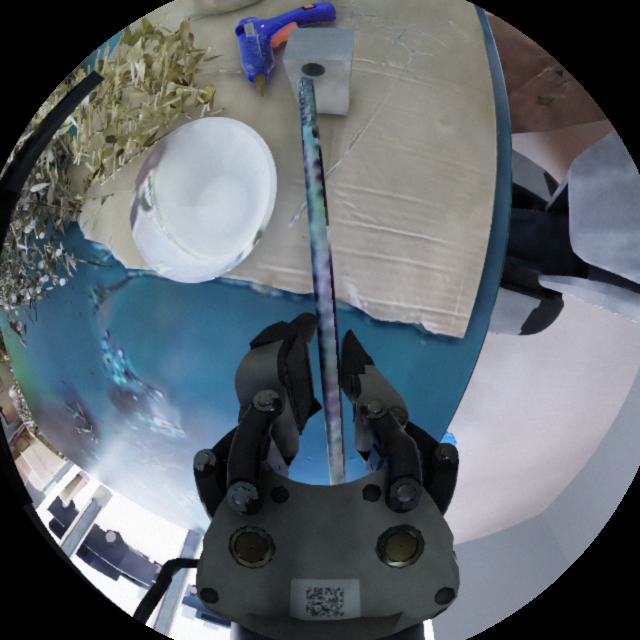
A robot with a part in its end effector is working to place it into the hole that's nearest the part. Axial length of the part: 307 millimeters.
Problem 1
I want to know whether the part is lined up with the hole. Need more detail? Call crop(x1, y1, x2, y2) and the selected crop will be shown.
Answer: crop(250, 40, 350, 140)
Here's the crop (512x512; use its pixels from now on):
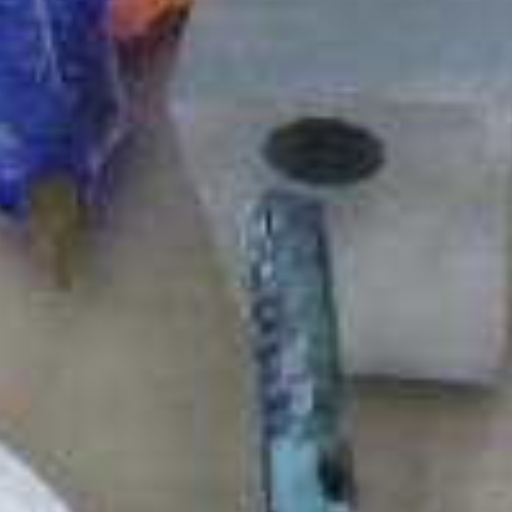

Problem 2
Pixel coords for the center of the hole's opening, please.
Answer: (324, 153)

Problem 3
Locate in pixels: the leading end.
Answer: (283, 215)

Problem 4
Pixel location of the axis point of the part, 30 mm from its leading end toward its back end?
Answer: (299, 380)

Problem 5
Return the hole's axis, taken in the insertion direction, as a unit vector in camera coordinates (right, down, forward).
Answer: [0.10, -0.95, -0.30]

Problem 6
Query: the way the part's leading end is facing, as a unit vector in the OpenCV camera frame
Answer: [-0.08, -0.98, -0.18]

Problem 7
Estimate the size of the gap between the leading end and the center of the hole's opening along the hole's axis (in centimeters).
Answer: 1.0 cm

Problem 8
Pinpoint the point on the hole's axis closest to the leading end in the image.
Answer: (315, 204)

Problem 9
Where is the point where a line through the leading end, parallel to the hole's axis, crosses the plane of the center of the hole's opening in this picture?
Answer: (292, 164)

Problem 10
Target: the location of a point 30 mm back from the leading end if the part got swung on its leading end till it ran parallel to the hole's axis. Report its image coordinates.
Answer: (252, 398)

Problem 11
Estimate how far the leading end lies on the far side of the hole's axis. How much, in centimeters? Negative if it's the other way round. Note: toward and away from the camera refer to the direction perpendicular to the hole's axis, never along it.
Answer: 0.3

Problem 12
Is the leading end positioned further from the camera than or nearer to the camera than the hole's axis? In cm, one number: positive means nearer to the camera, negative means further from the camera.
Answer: -0.3

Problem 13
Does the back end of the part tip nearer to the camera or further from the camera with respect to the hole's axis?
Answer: Nearer

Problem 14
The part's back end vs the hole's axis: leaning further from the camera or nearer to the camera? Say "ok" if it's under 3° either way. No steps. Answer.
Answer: Nearer

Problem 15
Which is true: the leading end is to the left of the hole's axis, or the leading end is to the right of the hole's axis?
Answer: Left

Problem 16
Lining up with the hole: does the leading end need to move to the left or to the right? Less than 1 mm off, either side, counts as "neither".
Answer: Right

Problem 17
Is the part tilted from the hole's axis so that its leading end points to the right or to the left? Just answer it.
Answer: Left
